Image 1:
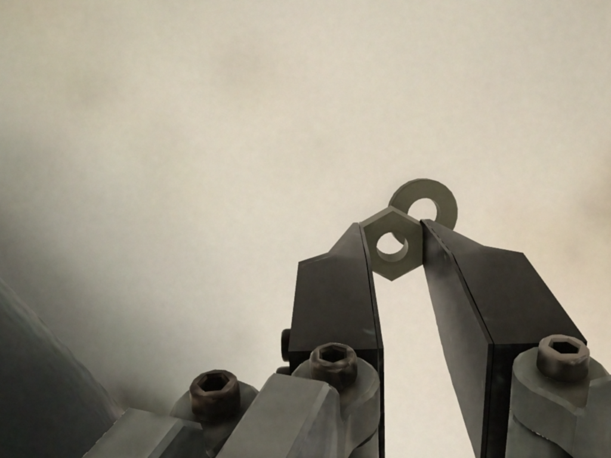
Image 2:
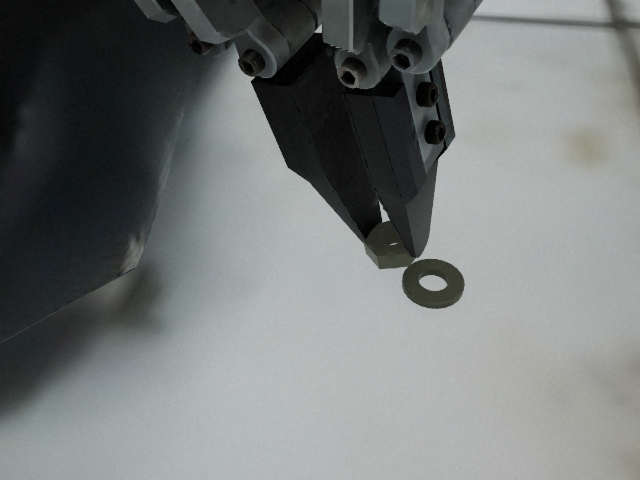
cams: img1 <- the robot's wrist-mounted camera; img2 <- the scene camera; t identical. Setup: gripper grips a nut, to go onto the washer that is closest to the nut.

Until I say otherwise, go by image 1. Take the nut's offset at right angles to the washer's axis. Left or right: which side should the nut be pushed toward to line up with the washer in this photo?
right

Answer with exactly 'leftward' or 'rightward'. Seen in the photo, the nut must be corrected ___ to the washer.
rightward

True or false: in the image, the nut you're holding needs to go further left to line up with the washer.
False

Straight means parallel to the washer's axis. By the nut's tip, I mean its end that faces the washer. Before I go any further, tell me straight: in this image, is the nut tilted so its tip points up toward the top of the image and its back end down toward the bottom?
Yes

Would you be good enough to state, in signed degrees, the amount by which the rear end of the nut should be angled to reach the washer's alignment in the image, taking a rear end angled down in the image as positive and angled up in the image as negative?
-4°

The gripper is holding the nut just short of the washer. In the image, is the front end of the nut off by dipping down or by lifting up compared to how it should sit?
up

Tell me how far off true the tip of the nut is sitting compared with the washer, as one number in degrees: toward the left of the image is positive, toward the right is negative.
-12°

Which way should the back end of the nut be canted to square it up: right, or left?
It should be canted right.

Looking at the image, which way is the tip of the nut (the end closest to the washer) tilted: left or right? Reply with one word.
right

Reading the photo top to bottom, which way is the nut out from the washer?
Toward the bottom

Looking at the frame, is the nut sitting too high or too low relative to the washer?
Too low

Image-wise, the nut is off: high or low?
Low
